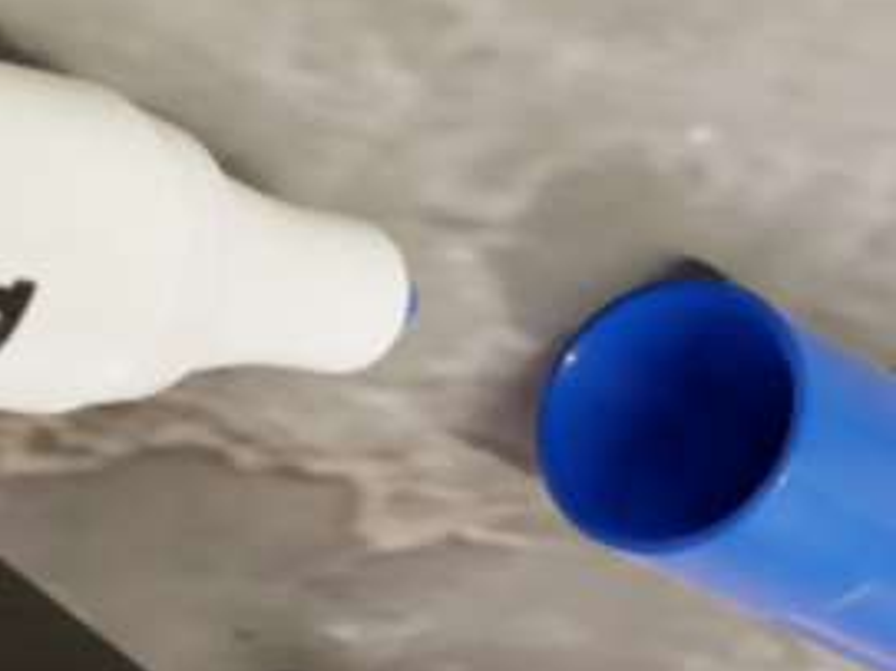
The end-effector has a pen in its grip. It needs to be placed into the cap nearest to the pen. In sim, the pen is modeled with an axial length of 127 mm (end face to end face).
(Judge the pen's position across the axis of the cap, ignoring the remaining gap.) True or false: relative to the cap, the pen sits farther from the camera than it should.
False
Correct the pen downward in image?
No
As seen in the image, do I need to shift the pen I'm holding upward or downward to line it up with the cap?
upward
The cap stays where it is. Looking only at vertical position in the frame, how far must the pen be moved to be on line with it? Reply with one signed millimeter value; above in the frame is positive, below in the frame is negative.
+1.0 mm
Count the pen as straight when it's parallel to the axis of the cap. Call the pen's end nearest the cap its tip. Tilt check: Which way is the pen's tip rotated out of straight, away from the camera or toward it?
The tip is rotated 8.3° away from the camera.
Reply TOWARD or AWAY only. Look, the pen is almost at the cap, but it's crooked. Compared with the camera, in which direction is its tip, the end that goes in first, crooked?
AWAY
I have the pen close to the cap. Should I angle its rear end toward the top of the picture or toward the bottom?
Top
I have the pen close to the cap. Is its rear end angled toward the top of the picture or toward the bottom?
Bottom
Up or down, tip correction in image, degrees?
Down 10.6°
